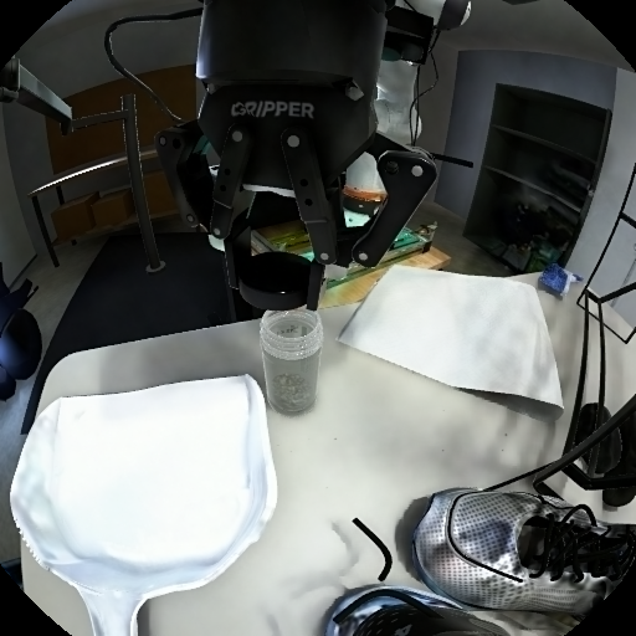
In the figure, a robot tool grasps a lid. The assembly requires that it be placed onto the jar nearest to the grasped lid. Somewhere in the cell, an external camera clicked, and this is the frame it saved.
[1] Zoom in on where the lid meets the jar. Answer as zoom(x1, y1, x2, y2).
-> zoom(180, 230, 350, 400)
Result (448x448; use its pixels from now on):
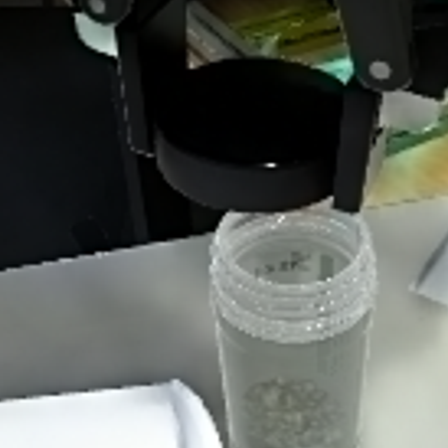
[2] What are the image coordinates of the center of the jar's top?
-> [293, 235]
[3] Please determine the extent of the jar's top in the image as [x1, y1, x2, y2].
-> [214, 187, 372, 291]
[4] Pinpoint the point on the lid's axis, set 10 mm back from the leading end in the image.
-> [258, 114]
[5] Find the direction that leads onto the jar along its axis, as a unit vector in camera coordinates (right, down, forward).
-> [-0.06, 0.76, 0.65]
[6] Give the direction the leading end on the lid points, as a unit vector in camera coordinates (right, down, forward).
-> [-0.11, 0.75, 0.66]
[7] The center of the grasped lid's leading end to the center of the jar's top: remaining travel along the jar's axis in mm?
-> 28.2 mm
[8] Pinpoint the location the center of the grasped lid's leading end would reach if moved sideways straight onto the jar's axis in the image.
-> [293, 148]
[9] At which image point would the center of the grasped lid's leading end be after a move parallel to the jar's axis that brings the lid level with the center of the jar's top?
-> [260, 235]
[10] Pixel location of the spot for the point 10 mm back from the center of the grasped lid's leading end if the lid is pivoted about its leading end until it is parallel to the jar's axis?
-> [256, 114]
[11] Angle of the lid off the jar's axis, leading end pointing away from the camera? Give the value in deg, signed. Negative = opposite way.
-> 1
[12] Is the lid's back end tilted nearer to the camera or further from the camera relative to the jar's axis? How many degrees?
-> 1° nearer
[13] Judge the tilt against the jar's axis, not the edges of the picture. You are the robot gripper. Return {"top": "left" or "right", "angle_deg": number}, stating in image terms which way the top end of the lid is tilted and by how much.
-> {"top": "right", "angle_deg": 2}
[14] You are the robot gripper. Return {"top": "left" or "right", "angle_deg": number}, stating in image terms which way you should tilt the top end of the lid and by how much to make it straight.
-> {"top": "left", "angle_deg": 2}
